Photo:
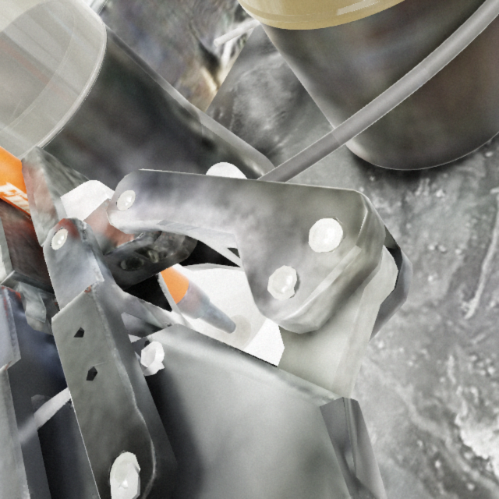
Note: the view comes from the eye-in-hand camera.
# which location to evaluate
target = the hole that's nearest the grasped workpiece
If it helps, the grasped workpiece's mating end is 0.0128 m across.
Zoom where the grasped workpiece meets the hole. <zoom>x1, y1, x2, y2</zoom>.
<zoom>150, 260, 280, 390</zoom>
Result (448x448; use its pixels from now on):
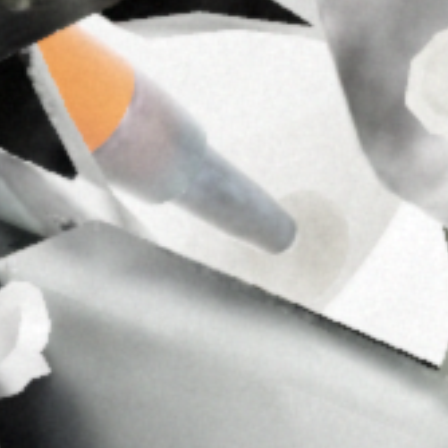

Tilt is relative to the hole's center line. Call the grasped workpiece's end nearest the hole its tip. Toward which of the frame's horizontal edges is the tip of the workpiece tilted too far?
Toward the bottom edge

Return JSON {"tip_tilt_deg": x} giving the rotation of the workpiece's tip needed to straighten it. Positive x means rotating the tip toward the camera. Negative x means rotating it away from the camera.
{"tip_tilt_deg": -11}

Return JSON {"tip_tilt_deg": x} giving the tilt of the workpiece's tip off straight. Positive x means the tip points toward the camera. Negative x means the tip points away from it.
{"tip_tilt_deg": 11}

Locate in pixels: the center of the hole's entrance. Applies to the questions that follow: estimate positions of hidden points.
[297, 247]

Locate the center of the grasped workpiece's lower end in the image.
[291, 242]

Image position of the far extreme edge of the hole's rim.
[255, 224]

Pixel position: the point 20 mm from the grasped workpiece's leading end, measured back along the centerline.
[185, 171]

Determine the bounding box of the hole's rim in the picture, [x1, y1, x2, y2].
[247, 190, 349, 305]

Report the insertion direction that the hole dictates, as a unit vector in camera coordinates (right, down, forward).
[0.49, 0.40, 0.78]

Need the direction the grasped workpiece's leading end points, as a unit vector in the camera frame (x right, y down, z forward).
[0.59, 0.51, 0.63]

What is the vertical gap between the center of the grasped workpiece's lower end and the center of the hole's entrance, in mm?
1.2

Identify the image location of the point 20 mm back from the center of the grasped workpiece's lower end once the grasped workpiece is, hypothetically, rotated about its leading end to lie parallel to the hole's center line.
[200, 193]
